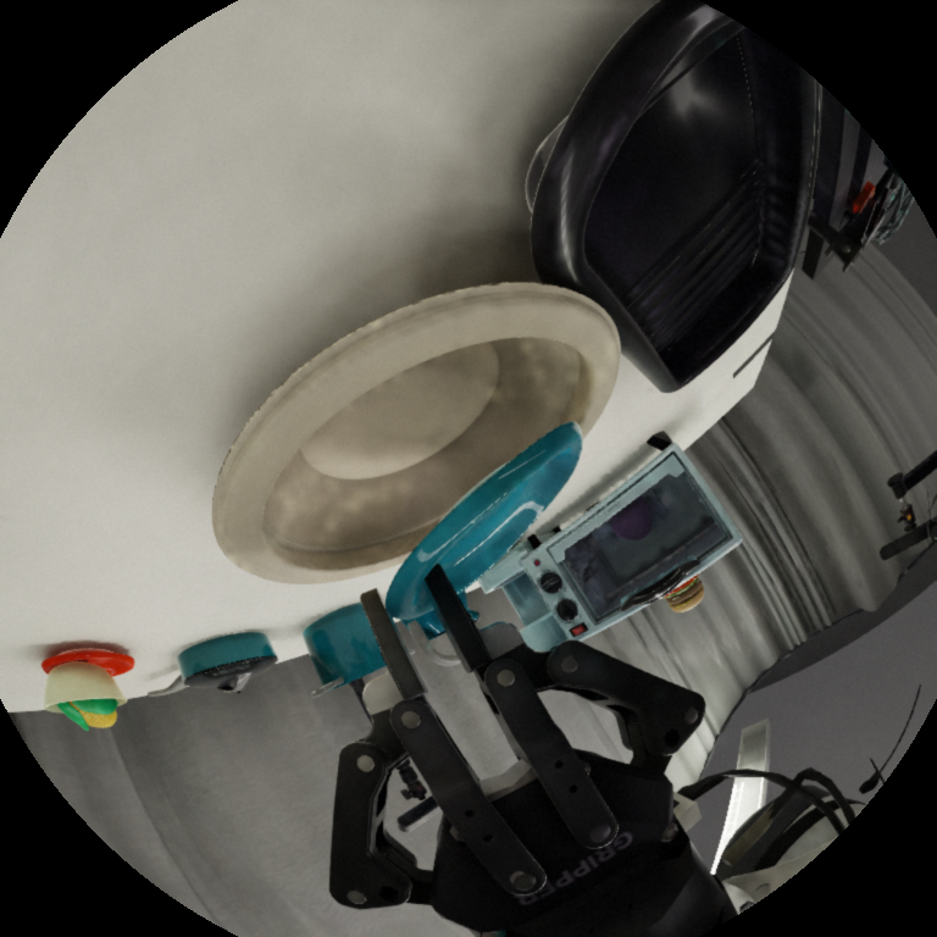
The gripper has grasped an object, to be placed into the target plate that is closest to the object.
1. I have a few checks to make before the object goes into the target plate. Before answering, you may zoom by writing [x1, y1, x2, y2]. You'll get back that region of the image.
[210, 140, 790, 720]
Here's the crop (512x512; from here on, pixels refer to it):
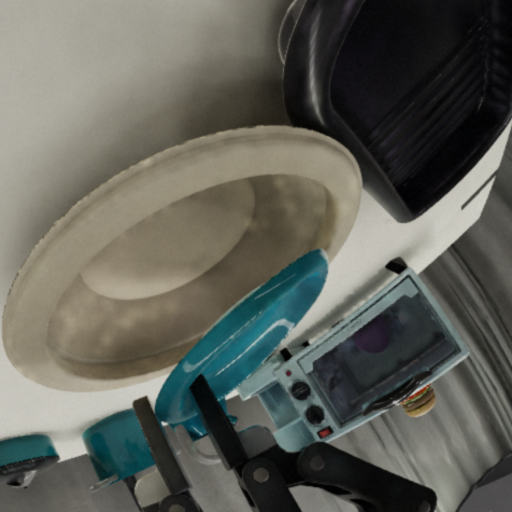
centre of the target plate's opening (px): (212, 304)
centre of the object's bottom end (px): (236, 330)
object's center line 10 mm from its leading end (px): (252, 346)
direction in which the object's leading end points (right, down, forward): [-0.67, -0.64, 0.37]
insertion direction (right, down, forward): [-0.49, -0.79, 0.37]
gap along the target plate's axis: 11 mm
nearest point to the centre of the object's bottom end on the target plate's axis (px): (226, 327)
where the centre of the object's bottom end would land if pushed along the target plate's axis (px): (223, 309)
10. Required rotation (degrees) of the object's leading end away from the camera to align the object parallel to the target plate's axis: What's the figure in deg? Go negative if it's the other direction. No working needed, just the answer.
-1.2
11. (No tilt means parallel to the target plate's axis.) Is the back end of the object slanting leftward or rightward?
It slants rightward.
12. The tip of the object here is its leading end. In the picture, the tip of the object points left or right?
left
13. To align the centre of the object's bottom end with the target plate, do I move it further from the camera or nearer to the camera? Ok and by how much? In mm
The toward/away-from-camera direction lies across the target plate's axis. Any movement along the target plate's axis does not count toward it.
nearer, 12 mm
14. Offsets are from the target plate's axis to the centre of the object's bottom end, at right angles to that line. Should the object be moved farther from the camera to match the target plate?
No
